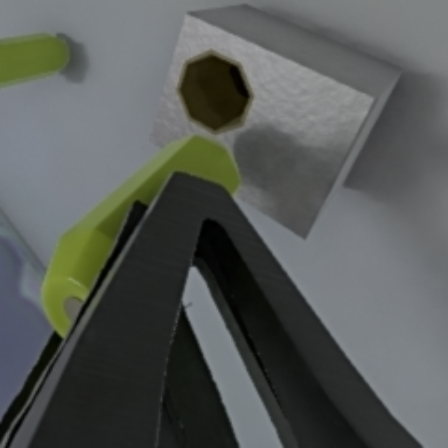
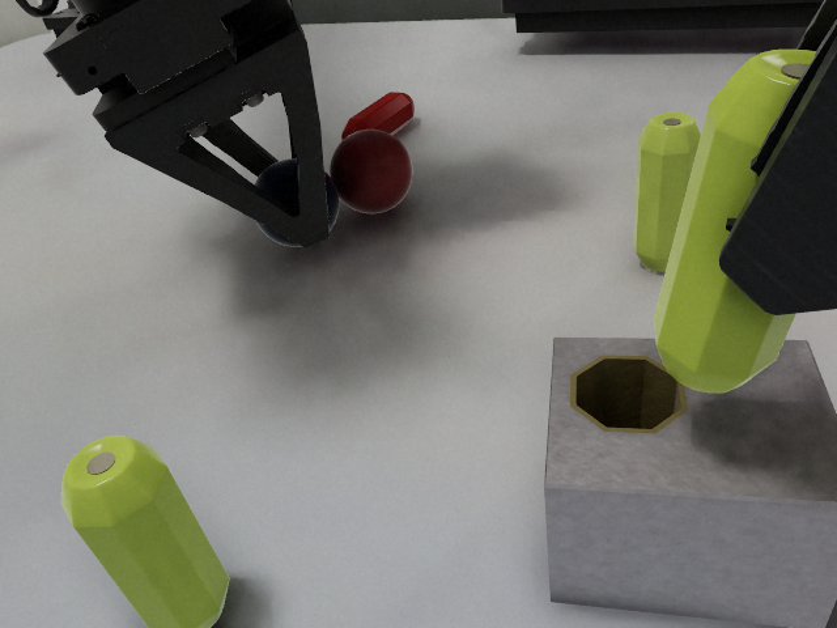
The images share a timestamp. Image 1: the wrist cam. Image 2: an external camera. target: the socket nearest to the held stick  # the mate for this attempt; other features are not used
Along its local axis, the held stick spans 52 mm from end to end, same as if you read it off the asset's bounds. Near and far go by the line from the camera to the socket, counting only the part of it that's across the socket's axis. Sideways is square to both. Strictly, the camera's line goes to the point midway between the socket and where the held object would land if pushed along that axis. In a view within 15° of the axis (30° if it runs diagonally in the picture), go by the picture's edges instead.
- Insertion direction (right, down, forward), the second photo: [0.15, 0.79, 0.59]
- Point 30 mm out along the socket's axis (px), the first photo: (147, 122)
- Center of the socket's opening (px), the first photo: (213, 92)
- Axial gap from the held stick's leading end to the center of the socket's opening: 15.5 mm
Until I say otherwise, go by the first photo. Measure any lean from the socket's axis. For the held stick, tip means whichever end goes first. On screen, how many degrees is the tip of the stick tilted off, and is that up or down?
7°, up
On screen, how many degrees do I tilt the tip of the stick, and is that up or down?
7°, down
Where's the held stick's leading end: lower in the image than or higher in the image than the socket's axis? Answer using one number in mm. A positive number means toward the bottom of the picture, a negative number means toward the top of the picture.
15.0
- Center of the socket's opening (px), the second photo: (626, 391)
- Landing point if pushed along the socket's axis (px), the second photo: (693, 429)
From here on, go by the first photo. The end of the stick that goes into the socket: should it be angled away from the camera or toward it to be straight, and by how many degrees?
Toward the camera, 3°
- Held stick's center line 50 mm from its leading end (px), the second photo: (799, 83)
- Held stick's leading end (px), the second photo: (702, 367)
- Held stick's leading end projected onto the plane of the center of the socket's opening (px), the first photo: (238, 143)
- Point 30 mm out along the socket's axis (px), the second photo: (633, 268)
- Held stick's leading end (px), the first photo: (210, 162)
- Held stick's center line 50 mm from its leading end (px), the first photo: (83, 305)
